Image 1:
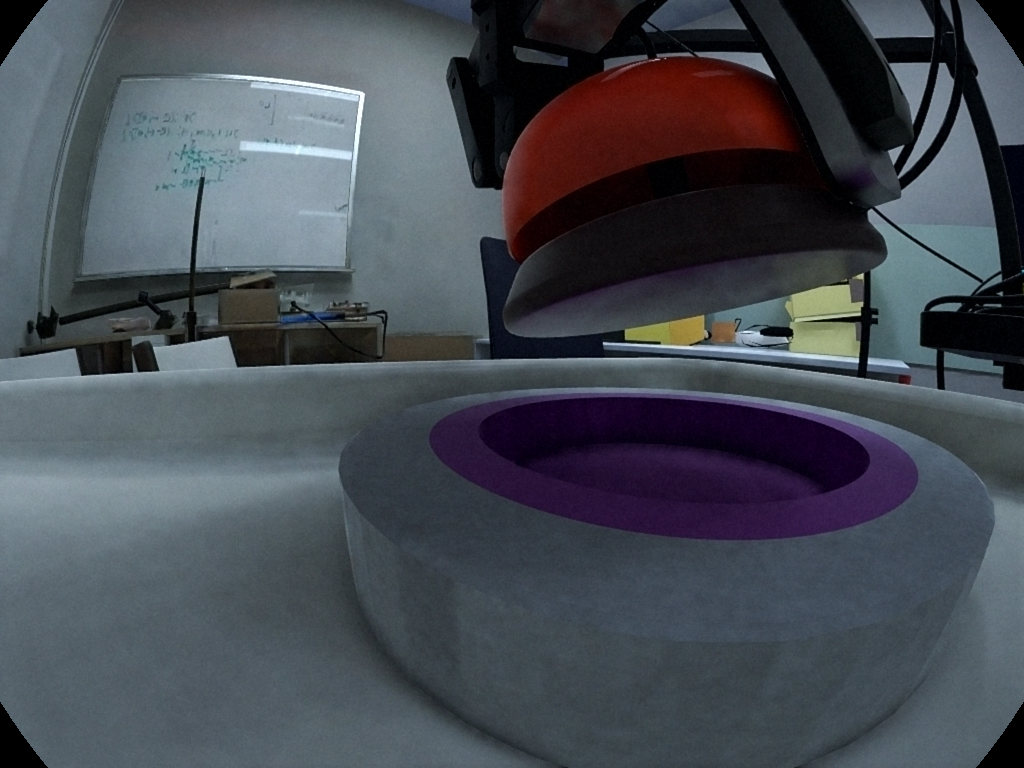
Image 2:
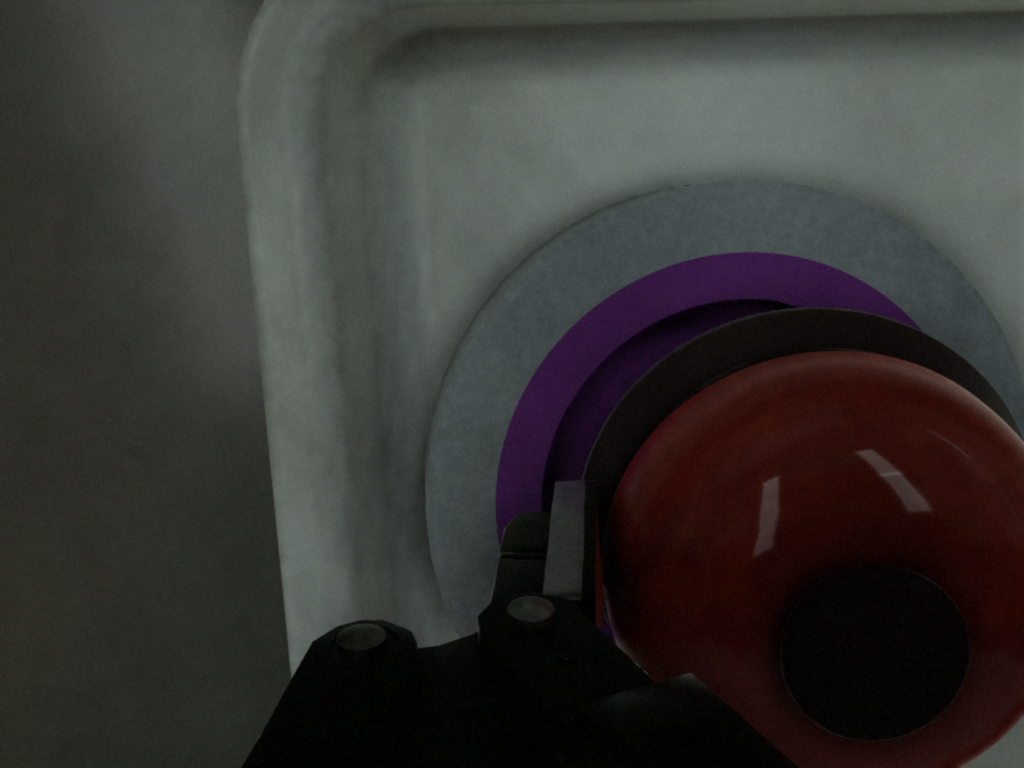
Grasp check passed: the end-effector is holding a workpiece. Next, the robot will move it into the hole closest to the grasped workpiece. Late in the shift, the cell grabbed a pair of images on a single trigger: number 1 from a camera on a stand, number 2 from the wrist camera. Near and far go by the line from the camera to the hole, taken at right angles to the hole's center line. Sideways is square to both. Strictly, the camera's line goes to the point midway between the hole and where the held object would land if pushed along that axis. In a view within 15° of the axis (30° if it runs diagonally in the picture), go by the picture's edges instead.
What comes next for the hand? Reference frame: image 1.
Tilt the workpiece's tail end 12° right, pivoting on its leading end. Shift the workpiece 3.4 mm left. Then guide it straight in.
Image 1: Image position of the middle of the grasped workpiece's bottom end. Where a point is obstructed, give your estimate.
[697, 305]
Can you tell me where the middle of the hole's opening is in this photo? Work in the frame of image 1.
[673, 427]
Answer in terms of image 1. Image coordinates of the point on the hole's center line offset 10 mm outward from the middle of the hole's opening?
[677, 373]
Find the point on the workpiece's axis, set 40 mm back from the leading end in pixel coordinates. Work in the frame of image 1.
[646, 117]
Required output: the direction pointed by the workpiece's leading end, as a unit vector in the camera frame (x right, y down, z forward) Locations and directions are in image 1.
[0.16, 0.99, 0.01]
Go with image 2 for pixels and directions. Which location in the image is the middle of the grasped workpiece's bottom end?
[797, 519]
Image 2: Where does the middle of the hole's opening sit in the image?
[739, 498]
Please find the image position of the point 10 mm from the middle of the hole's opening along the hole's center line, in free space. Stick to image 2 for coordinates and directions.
[757, 513]
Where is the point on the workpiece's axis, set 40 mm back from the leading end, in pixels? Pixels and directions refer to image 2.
[860, 647]
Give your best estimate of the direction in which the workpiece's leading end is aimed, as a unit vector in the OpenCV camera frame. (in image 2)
[0.07, -0.27, 0.96]
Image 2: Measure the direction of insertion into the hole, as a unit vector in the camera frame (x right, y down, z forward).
[-0.10, -0.16, 0.98]
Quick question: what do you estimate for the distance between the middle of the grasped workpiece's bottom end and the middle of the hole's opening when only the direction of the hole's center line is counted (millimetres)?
22.7 mm
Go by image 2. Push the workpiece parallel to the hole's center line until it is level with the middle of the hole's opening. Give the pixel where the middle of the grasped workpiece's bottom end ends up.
[752, 484]
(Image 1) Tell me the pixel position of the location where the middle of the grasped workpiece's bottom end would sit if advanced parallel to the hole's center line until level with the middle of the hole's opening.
[691, 428]
